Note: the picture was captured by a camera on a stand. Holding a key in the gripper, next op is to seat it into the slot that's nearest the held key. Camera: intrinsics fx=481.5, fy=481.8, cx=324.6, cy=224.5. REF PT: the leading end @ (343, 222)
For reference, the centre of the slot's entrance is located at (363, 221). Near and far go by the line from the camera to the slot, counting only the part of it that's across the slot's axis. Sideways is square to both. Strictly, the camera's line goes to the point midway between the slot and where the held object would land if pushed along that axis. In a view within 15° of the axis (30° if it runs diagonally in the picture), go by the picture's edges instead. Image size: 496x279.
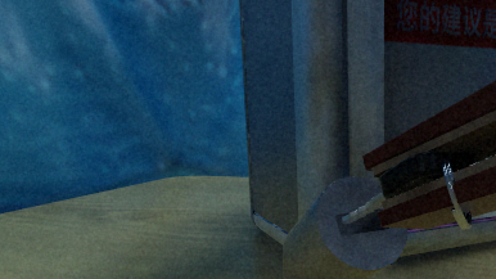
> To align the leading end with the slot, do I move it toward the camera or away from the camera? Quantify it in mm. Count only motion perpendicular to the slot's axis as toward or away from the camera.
away, 6.9 mm
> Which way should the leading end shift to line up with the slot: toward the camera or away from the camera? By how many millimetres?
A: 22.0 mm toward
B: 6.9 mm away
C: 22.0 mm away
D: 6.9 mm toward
B
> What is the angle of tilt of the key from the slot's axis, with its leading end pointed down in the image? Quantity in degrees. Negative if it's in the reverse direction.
-9
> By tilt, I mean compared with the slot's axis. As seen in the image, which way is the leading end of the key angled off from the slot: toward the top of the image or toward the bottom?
top
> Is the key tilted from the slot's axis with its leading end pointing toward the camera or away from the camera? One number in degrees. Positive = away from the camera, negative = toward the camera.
-9
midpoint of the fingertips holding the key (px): (399, 193)
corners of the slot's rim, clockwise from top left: (334, 214), (385, 208), (391, 228), (340, 236)
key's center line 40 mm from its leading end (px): (443, 167)
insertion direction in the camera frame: [-0.34, 0.34, 0.87]
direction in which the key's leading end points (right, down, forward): [-0.53, 0.30, 0.79]
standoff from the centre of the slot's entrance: 2.6 mm
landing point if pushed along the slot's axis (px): (340, 225)
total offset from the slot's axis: 7.9 mm
